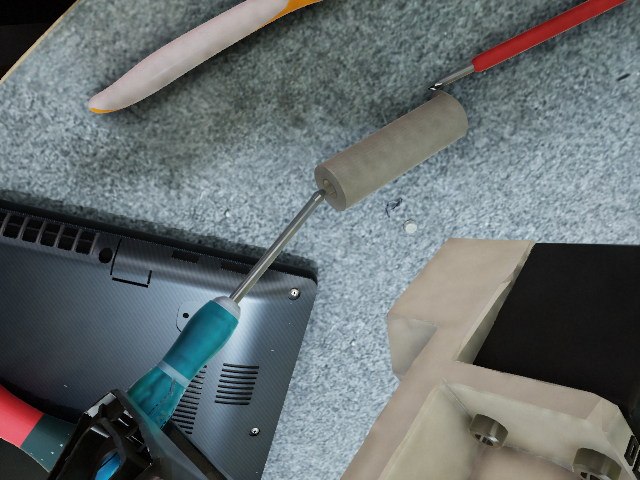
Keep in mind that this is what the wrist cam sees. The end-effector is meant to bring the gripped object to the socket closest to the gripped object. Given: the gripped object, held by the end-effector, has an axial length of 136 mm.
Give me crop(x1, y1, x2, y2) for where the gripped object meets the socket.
crop(260, 130, 380, 250)
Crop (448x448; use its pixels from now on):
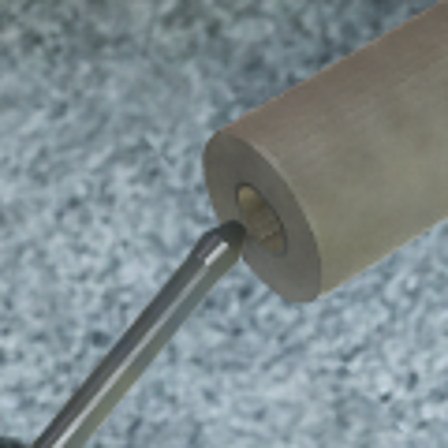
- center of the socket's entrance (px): (261, 219)

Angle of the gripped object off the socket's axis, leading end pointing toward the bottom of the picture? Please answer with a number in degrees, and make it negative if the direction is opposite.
-19
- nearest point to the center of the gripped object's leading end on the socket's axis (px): (241, 232)
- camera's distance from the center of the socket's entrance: 19.4 cm
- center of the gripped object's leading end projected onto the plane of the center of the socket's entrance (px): (258, 213)
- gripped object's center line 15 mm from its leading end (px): (146, 341)
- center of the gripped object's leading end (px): (238, 225)
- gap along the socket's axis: 2.4 mm
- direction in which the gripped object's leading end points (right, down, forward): [0.57, -0.75, 0.34]
